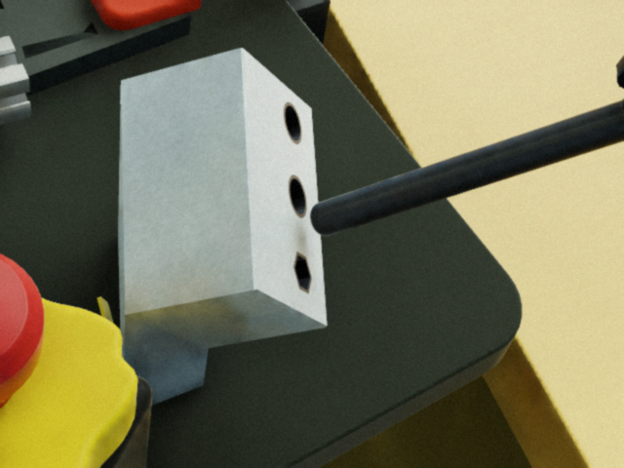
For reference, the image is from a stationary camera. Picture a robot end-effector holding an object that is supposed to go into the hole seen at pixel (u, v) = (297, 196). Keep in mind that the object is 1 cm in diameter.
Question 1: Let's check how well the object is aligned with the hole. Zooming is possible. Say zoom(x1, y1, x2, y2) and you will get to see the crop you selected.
zoom(270, 150, 430, 310)
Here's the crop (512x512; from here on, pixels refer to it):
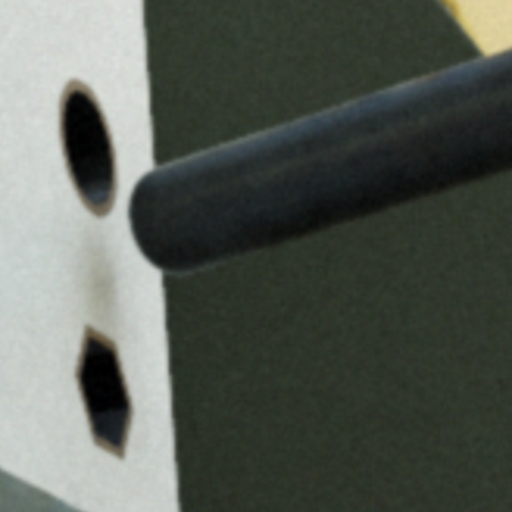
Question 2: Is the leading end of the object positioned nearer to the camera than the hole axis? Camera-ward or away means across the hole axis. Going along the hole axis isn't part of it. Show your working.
Leading end at (146, 229), hole at (88, 148)
Gap along the axis ≈ 4.9 mm
Pushed straight in, it lands at (97, 239)
Its miss has a component of 10.9 px nearer to the camera
Scale that way ≈ 4.11 px/mm
Offset = 10.9 / 4.11 = 2.7 mm
Final answer: yes
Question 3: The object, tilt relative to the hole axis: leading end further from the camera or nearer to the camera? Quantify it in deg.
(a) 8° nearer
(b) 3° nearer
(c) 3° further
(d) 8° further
d
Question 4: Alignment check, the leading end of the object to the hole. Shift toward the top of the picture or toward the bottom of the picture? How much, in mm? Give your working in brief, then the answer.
Leading end at (146, 229), hole at (88, 148)
Gap along the axis ≈ 4.9 mm
Pushed straight in, it lands at (97, 239)
Its miss has a component of 91.6 px toward the bottom of the picture
Scale that way ≈ 11.09 px/mm
Offset = 91.6 / 11.09 = 8.3 mm
Final answer: 8.3 mm up
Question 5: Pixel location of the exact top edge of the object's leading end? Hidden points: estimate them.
(131, 180)
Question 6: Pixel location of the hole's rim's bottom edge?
(100, 205)
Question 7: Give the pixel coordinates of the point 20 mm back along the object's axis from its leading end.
(336, 167)
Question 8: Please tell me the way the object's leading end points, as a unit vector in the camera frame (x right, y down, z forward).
[-0.83, 0.27, 0.50]
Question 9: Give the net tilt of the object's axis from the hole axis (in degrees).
10
